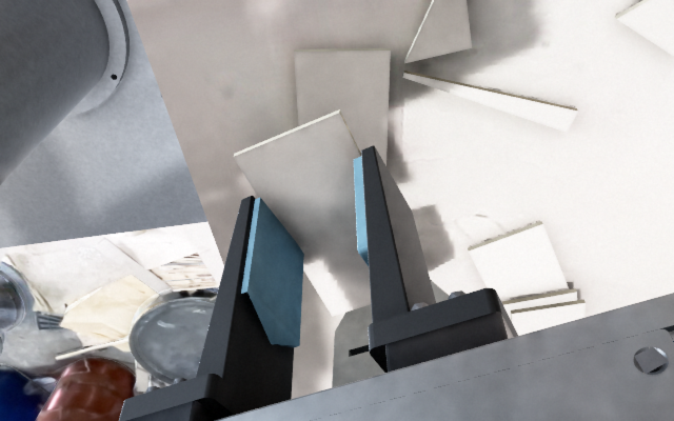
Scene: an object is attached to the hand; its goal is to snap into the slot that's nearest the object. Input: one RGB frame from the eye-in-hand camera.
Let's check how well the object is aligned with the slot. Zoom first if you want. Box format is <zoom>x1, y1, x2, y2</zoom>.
<zoom>210, 31, 600, 421</zoom>
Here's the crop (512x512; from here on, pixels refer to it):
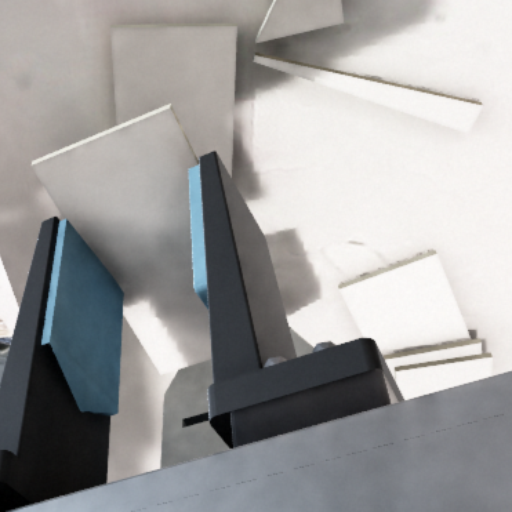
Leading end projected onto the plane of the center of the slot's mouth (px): [252, 412]
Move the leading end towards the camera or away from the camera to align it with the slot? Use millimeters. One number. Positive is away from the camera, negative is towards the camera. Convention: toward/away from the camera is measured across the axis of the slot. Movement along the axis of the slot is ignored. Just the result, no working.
4.3
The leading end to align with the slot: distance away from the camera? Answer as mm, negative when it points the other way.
4.3
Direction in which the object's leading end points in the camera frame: [0.42, 0.77, 0.48]
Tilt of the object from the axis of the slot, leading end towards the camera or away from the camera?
Towards
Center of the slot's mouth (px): [239, 407]
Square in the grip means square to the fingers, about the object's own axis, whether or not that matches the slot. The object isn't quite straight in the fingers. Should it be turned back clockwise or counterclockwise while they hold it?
It should be turned back clockwise, 2 degrees.
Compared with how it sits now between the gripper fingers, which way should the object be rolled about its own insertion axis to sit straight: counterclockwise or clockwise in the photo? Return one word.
clockwise
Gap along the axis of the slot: 25.3 mm
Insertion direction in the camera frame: [0.41, 0.76, 0.51]
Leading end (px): [220, 353]
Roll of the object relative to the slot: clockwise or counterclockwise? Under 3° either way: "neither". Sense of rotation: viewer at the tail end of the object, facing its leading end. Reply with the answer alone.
neither
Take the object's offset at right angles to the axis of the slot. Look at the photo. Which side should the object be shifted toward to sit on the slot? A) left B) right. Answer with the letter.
A
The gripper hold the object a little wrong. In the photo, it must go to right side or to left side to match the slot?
Left side
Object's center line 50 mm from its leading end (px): [141, 210]
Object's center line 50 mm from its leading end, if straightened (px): [142, 213]
